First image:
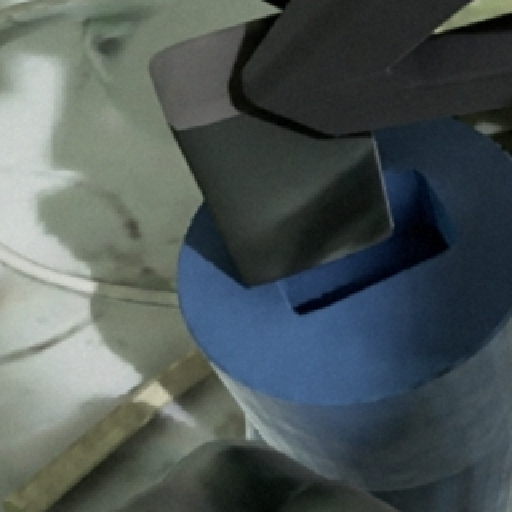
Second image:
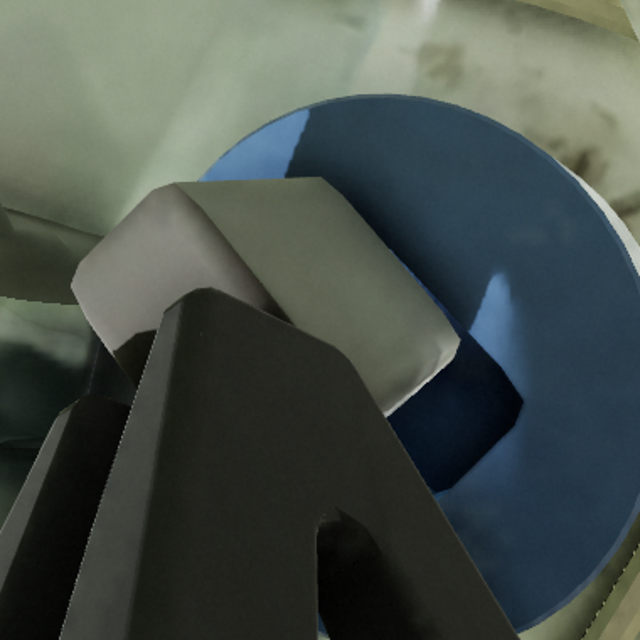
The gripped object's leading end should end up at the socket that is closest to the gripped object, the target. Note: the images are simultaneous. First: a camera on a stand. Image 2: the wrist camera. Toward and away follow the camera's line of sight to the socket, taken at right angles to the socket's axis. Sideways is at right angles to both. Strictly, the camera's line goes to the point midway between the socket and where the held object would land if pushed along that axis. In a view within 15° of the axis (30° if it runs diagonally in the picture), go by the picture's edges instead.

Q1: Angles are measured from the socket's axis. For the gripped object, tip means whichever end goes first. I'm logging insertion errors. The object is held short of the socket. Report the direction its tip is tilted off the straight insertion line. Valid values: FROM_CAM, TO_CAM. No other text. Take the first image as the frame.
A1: FROM_CAM
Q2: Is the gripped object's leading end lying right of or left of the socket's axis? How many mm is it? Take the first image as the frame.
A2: Left, 6.0 mm
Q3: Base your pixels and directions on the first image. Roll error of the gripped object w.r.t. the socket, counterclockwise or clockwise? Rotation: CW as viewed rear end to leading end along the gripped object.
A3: Clockwise
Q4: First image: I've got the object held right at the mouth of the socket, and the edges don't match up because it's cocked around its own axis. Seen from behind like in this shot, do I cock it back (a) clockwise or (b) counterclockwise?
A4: b
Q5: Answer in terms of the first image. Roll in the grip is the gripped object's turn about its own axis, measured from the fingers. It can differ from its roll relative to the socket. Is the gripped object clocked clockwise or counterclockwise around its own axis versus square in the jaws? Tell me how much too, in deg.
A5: Counterclockwise, 10°
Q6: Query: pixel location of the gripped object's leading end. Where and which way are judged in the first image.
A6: (311, 233)
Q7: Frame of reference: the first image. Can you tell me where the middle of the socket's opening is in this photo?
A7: (359, 238)
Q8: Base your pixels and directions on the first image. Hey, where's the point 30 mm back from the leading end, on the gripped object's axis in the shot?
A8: (264, 95)
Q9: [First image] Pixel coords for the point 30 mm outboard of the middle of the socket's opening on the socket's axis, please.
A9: (304, 93)
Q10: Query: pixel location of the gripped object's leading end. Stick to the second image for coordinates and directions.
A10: (349, 294)
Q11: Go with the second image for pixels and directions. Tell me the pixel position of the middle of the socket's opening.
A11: (374, 358)
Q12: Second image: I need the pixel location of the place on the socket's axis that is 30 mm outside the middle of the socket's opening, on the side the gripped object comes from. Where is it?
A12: (272, 381)
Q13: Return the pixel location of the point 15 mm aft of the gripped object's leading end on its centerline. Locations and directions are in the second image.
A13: (297, 311)
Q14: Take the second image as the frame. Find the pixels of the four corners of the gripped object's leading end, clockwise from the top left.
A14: (237, 250), (323, 167), (473, 341), (376, 427)
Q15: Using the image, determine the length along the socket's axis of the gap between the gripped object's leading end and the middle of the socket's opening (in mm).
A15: 1.9 mm
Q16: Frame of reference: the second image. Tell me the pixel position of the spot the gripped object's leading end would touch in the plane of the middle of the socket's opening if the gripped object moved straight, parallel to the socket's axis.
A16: (354, 293)
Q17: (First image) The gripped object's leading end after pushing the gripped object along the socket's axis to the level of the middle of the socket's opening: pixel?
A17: (315, 241)
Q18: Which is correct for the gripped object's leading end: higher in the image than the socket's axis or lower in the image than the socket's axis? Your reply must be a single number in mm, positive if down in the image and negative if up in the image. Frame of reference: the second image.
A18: -6.4
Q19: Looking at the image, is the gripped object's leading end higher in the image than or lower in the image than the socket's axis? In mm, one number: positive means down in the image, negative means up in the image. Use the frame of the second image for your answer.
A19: -6.4
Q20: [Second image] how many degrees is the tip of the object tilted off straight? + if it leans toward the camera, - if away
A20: +2°
